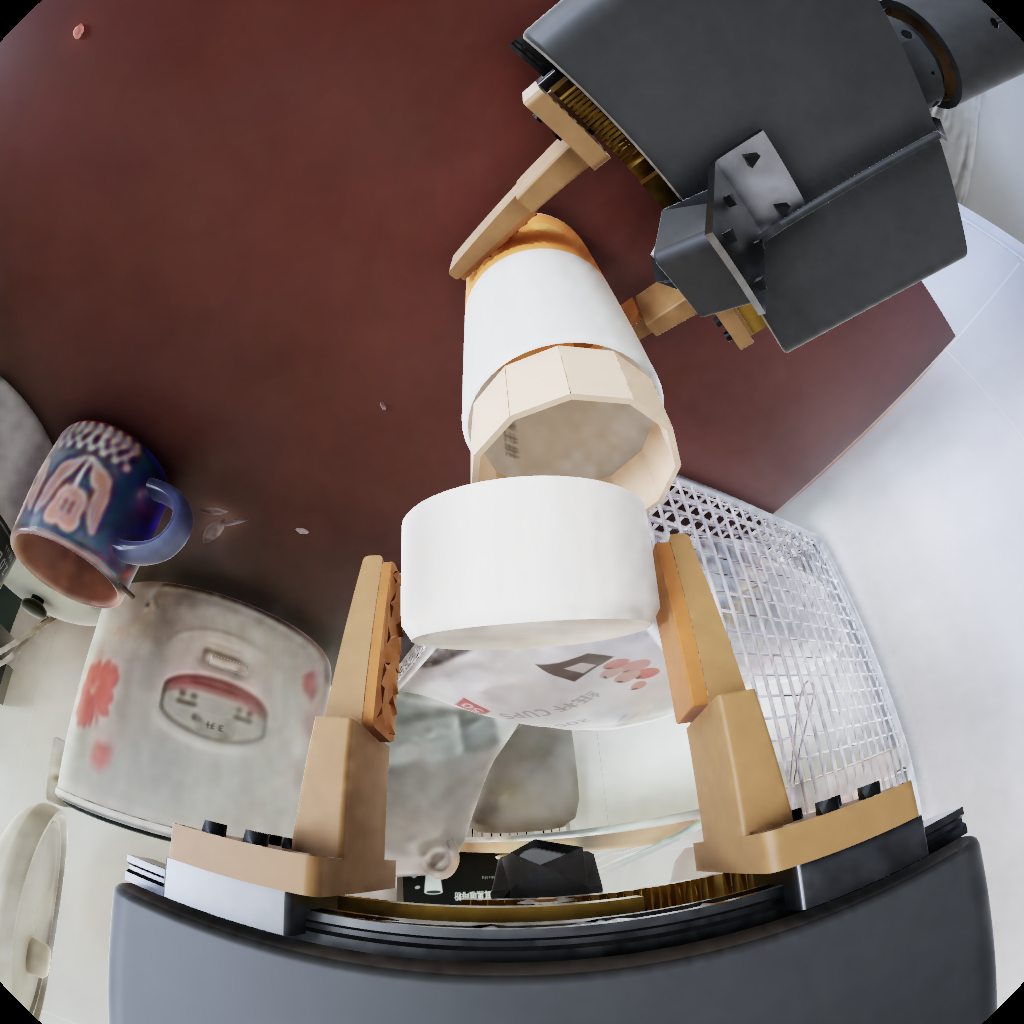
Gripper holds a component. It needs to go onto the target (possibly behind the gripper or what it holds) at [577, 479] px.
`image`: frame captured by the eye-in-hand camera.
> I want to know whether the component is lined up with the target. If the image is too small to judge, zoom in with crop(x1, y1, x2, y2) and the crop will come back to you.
crop(220, 210, 820, 810)
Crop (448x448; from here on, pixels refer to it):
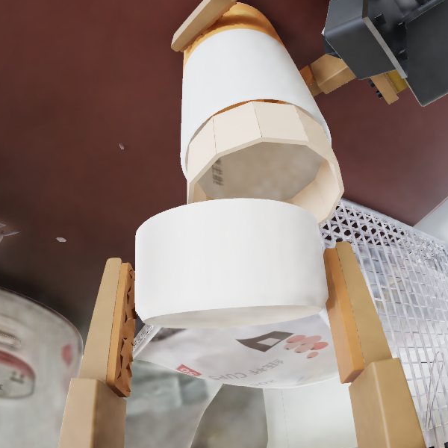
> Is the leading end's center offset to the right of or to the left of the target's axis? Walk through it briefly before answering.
Leading end at [227, 237], target at [267, 201]
Gap along the axis ≈ 9.9 mm
Pushed straight on, it lands at [224, 211]
Its miss has a component of 43.3 px to the left
Scale that way ≈ 3.35 px/mm
Offset = 43.3 / 3.35 = 12.9 mm
So: Left
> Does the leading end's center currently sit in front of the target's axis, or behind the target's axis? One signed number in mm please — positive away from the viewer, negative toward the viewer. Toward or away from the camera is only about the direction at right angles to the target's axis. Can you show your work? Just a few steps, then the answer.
Leading end at [227, 237], target at [267, 201]
Gap along the axis ≈ 9.9 mm
Pushed straight on, it lands at [224, 211]
Its miss has a component of 3.7 px away from the viewer
Scale that way ≈ 2.23 px/mm
Offset = 3.7 / 2.23 = 1.7 mm
So: 1.7
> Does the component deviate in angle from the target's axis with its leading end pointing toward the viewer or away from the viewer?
Toward
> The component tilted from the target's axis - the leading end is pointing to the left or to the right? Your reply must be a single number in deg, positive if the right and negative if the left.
3
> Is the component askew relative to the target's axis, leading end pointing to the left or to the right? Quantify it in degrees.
3° right
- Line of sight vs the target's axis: 48°
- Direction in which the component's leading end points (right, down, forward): [-0.06, -0.93, 0.36]
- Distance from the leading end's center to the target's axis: 13.0 mm
